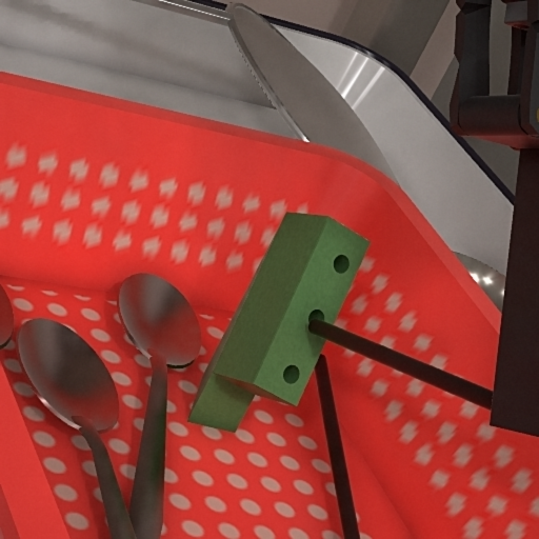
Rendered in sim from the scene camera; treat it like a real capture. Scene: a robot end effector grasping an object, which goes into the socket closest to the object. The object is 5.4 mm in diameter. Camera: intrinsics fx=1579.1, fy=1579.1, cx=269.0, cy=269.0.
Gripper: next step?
Swing the object's rear end 6 deg up in the image, pivoting on its leading end. Shift the object 2.5 mm up in the image and 1.9 mm farther from the camera. Then slide it straight in.
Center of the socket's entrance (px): [316, 318]
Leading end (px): [314, 326]
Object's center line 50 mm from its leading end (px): [400, 362]
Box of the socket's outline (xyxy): [308, 309, 324, 328]
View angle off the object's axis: 34 deg
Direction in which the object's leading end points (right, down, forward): [-0.49, -0.19, 0.85]
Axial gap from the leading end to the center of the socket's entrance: 2.8 mm
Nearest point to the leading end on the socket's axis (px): [321, 319]
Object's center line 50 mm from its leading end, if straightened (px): [403, 344]
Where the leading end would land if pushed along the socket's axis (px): [310, 325]
